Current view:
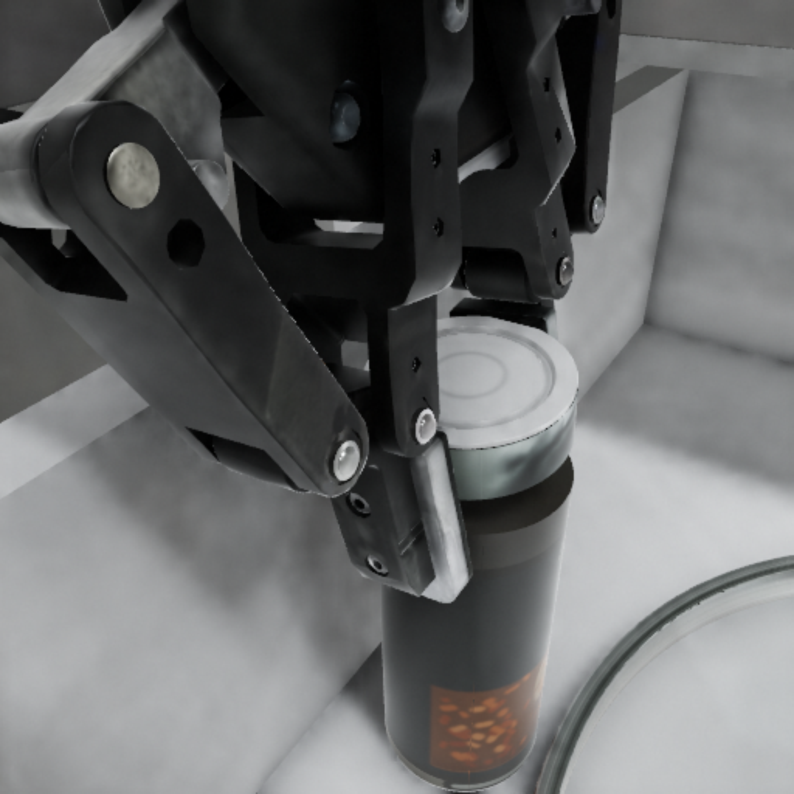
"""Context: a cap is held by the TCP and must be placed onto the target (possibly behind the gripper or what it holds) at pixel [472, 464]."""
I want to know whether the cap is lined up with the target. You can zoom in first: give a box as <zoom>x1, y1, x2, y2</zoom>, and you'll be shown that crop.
<zoom>310, 200, 680, 570</zoom>
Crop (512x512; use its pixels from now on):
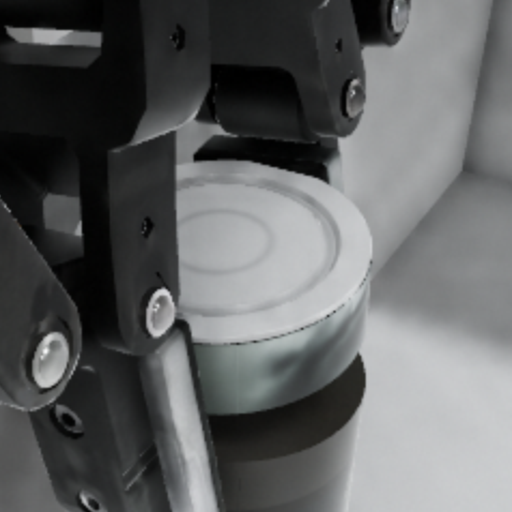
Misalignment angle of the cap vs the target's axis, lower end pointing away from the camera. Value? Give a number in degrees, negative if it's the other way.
4
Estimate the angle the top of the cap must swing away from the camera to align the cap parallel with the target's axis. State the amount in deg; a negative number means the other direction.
4
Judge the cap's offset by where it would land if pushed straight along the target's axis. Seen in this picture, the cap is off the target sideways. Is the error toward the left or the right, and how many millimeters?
Toward the left, 1.0 mm
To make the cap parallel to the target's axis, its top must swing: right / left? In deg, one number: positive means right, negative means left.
3
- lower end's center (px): (221, 312)
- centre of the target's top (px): (225, 365)
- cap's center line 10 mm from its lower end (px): (219, 256)
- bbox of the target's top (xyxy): [89, 286, 364, 461]
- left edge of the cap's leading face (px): (80, 311)
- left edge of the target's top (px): (88, 357)
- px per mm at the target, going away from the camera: 4.3
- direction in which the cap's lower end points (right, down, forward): [0.08, 0.79, 0.61]
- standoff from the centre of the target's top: 9.3 mm
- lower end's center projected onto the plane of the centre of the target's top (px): (219, 363)
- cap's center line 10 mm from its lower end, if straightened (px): (224, 253)
